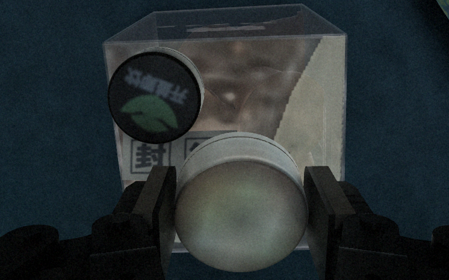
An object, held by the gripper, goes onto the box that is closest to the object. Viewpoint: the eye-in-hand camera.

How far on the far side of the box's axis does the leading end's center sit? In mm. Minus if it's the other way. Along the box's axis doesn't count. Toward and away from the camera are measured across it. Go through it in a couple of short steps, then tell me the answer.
Leading end at (239, 187), box at (231, 153)
Gap along the axis ≈ 14.7 mm
Pushed straight on, it lands at (238, 170)
Its miss has a component of 16.6 px away from the camera
Scale that way ≈ 2.6 px/mm
Offset = 16.6 / 2.6 = 6.4 mm
Final answer: +6.4
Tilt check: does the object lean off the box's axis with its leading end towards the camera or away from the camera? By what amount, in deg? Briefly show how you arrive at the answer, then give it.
Leading end at (239, 187)
10 mm back along its center line: (240, 204)
If it were straight, that would be at (239, 201)
The difference has a component of 2.6 px away from the camera
At about 2.88 px/mm, that's 2.6 / 2.88 = 0.9 mm
Its rear end leans asin(0.9 / 10) = 5° that way, so its leading end points towards the camera
Final answer: 5 degrees towards
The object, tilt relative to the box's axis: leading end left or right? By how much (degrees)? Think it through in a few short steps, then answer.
Leading end at (239, 187)
10 mm back along its center line: (240, 204)
If it were straight, that would be at (239, 201)
The difference has a component of 0.5 px right
At about 3.22 px/mm, that's 0.5 / 3.22 = 0.2 mm
Its rear end leans asin(0.2 / 10) = 1° that way, so its leading end points left
Final answer: 1 degree left
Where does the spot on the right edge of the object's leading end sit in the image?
(300, 186)
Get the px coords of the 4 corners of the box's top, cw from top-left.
(100, 42), (349, 28), (344, 249), (131, 258)
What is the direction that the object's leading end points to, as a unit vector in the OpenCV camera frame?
[-0.01, -0.42, 0.91]
